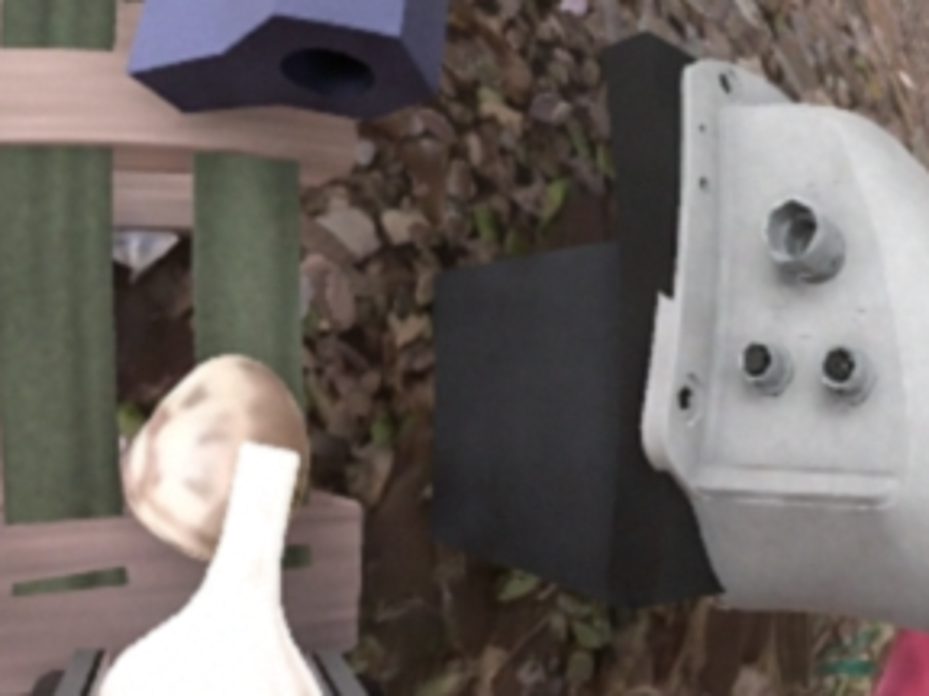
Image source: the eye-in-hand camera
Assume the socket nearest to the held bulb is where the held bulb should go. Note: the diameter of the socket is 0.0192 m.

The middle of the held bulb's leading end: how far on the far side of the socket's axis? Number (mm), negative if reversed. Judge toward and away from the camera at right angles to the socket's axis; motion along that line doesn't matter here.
-0.1
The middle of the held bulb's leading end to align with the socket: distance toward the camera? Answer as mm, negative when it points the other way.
-0.1
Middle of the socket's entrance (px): [327, 73]
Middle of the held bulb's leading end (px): [271, 446]
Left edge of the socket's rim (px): [279, 65]
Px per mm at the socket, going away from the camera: 2.3
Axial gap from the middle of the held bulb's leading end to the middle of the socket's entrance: 78.5 mm
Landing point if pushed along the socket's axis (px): [338, 74]
